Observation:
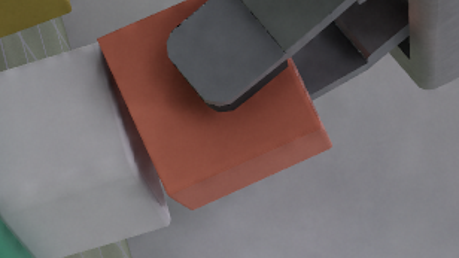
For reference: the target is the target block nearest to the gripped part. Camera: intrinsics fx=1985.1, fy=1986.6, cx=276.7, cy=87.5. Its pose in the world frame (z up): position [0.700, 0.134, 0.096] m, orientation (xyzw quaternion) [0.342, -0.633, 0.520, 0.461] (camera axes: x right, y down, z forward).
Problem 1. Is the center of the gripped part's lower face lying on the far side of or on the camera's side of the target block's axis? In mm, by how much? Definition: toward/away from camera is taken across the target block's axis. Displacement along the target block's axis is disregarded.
Hard to tell from this view: somewhere between 7.0 mm to the camera's side and 5.0 mm to the far side. A closer look or another angle would help.
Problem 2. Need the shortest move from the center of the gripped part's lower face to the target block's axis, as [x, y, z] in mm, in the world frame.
[-0.7, -1.8, 0.0]
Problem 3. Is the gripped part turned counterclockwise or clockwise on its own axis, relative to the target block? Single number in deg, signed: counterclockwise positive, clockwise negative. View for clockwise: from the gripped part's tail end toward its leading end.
+18
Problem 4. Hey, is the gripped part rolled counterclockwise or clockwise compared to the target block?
Counterclockwise
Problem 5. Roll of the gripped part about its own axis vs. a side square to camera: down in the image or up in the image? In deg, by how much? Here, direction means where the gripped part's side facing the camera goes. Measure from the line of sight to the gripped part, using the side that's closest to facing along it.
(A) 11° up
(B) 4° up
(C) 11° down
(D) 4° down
A
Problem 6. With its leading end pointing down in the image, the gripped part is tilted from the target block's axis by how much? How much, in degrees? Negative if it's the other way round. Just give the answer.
+5
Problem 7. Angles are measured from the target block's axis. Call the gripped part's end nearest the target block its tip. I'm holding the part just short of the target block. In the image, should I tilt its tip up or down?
Up
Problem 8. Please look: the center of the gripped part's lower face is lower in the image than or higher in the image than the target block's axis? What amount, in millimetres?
0.3 mm higher
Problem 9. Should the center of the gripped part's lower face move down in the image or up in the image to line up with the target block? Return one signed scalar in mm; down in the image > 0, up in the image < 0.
+0.3
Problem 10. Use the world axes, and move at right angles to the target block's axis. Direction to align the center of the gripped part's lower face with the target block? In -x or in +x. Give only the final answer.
-x
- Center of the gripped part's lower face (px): [144, 128]
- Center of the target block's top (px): [136, 132]
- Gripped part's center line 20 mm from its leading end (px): [230, 87]
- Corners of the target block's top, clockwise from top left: [96, 32], [137, 102], [176, 230], [135, 166]
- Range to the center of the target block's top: 41.6 cm
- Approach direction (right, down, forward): [-0.94, 0.34, 0.03]
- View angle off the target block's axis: 84°
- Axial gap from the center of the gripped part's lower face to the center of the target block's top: 1.9 mm
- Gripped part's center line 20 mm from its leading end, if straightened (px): [234, 95]
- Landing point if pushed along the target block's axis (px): [135, 131]
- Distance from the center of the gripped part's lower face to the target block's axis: 1.9 mm
